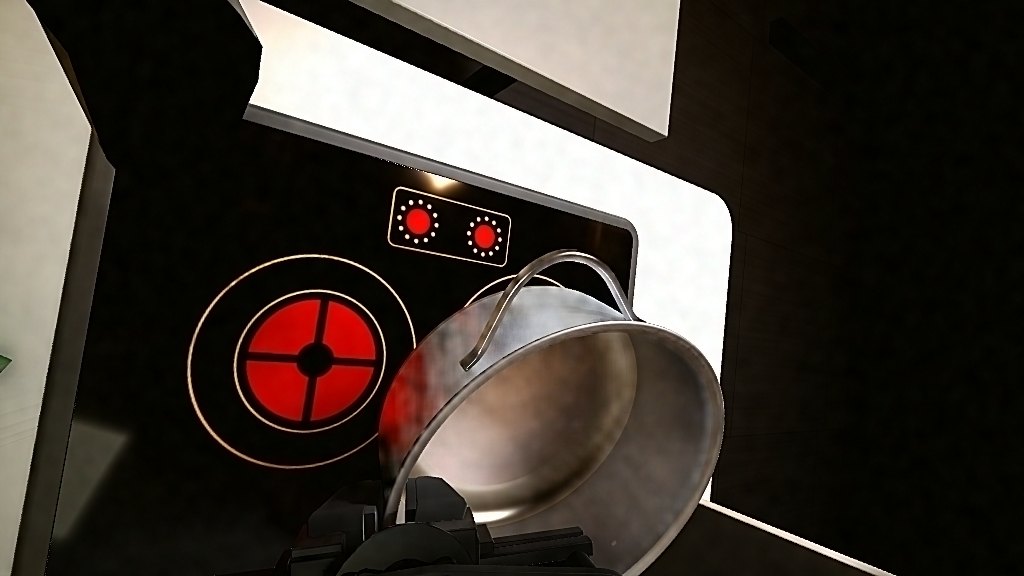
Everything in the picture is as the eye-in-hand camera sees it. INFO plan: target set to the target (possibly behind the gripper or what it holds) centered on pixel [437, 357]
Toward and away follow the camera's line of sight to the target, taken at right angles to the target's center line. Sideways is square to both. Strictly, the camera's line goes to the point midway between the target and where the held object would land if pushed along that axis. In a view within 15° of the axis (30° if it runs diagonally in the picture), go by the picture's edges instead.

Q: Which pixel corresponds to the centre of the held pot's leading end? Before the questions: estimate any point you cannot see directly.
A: [512, 403]

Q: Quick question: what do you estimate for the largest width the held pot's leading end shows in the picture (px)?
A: 239 px

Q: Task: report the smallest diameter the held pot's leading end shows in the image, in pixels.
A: 180 px

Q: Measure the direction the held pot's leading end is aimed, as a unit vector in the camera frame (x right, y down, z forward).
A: [-0.38, -0.35, 0.86]

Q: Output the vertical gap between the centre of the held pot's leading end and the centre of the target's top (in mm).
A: 52.7 mm

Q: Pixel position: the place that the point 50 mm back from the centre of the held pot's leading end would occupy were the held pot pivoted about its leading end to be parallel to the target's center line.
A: [597, 435]

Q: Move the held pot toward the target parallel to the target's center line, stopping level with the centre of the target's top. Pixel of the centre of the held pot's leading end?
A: [454, 382]

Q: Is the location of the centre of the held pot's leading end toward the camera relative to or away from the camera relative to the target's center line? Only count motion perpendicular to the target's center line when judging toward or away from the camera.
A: away

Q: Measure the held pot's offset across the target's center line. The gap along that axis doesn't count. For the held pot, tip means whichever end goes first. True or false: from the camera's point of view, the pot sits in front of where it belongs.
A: False

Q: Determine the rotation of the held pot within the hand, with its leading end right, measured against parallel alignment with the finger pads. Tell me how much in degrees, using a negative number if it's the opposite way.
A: -10

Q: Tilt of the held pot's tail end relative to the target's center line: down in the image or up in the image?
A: down

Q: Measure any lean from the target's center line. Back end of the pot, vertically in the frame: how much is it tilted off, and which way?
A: 22°, down

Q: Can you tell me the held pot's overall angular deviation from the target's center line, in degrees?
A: 22 degrees
